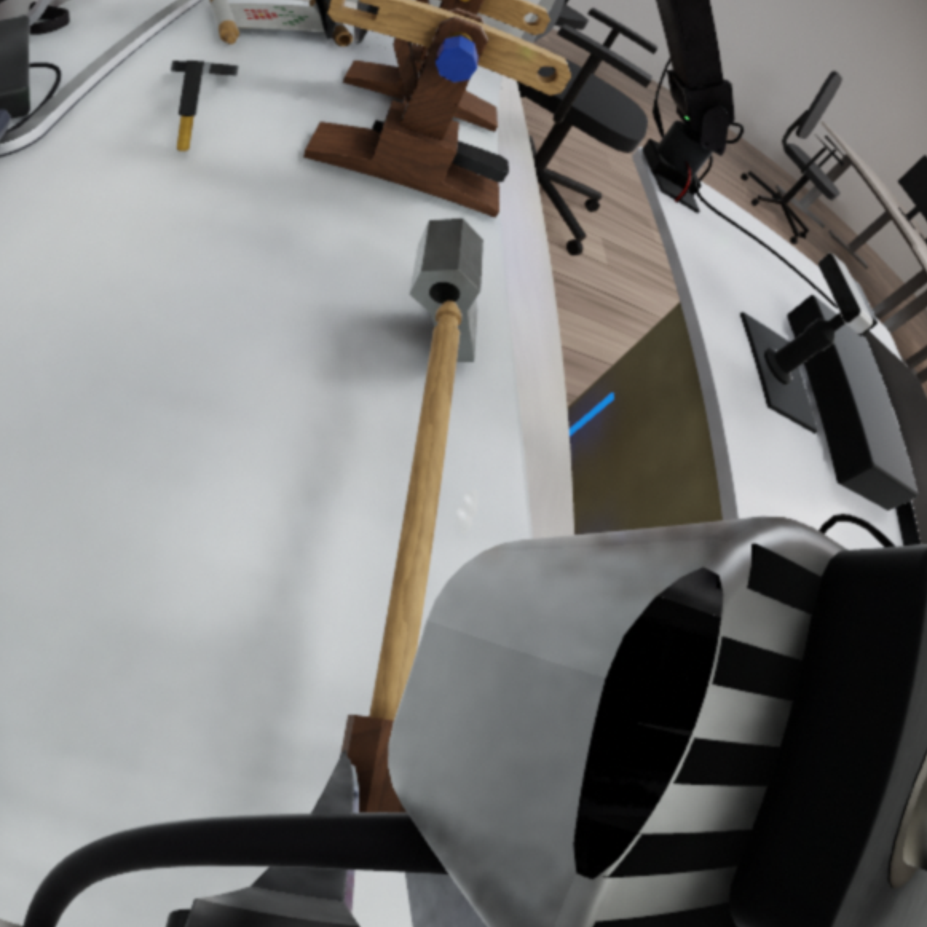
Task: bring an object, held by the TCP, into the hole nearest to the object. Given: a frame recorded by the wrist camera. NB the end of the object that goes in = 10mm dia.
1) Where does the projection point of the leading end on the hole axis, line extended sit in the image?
[442, 309]
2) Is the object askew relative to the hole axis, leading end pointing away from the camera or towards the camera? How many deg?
1 degree away
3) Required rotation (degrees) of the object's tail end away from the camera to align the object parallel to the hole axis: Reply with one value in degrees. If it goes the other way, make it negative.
1
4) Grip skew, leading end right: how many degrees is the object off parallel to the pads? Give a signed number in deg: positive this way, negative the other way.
-1
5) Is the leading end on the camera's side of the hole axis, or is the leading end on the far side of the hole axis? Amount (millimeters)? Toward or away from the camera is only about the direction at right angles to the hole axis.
2.4 mm to the camera's side
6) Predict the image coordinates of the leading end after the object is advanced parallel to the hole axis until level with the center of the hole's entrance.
[451, 289]
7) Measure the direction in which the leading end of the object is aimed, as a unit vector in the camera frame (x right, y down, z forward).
[0.17, -0.88, 0.44]
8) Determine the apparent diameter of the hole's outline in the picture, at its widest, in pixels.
31
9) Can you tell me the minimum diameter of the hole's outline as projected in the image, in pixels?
22
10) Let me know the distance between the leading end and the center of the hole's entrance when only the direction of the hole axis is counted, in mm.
9.3
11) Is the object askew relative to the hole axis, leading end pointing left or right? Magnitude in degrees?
1 degree right
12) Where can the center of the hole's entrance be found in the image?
[444, 293]
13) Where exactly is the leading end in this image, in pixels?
[450, 305]
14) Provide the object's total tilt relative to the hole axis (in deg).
2
